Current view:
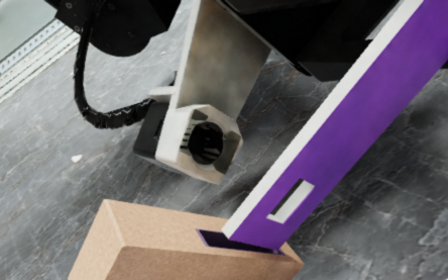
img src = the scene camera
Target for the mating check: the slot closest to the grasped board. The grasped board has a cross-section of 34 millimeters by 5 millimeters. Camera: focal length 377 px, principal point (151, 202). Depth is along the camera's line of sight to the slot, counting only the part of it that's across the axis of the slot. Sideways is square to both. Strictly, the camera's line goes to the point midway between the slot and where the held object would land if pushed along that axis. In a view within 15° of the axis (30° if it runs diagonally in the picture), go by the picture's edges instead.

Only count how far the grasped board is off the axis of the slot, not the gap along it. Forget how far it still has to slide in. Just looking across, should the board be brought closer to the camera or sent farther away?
farther away
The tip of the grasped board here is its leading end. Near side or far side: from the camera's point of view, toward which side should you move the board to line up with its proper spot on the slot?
Far side
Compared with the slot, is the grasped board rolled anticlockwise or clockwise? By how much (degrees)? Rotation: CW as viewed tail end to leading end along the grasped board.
anticlockwise, 9°
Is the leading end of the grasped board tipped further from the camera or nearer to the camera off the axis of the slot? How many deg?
nearer, 10°
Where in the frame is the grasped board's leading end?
(251, 241)
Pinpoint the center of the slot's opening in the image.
(242, 242)
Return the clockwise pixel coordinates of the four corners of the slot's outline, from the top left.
(198, 229), (270, 239), (282, 254), (208, 246)
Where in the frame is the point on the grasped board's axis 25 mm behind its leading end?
(297, 187)
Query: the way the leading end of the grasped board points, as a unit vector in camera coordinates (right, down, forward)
[-0.54, 0.77, 0.33]
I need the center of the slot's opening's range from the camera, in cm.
14.6 cm
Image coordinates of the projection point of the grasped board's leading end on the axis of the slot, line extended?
(247, 235)
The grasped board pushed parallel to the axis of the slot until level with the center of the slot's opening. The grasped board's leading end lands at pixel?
(246, 248)
